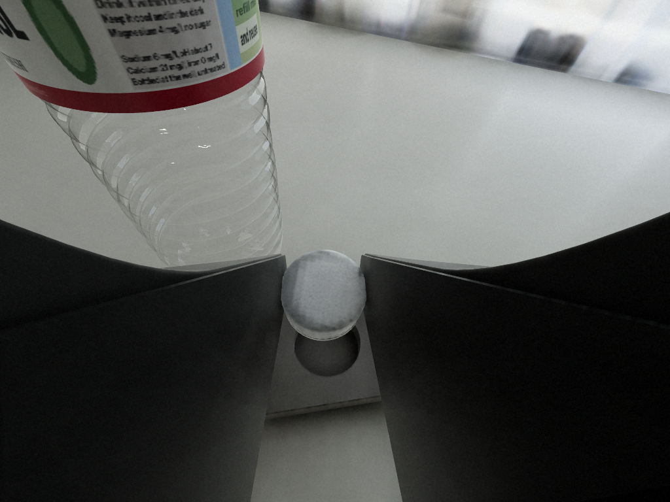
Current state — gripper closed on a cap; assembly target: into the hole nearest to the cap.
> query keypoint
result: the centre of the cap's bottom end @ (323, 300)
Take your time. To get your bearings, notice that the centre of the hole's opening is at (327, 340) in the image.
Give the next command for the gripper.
Tilt the cap's tail end 11° to the far side, pivoting on its bottom. Shift the cap 3 mm right and 4 mm to the near side. Then push it straight in.
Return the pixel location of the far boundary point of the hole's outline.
(329, 309)
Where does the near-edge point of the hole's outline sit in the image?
(324, 376)
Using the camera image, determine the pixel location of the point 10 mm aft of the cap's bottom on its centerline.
(323, 291)
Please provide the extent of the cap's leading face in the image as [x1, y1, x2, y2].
[283, 264, 362, 340]
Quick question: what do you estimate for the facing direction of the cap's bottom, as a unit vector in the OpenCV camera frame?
[-0.05, 0.44, 0.90]
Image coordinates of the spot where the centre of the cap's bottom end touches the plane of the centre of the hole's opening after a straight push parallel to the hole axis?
(321, 332)
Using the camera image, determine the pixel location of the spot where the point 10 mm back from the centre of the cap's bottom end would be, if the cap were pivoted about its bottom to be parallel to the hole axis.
(324, 286)
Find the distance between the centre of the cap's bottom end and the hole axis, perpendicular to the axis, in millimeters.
5 mm
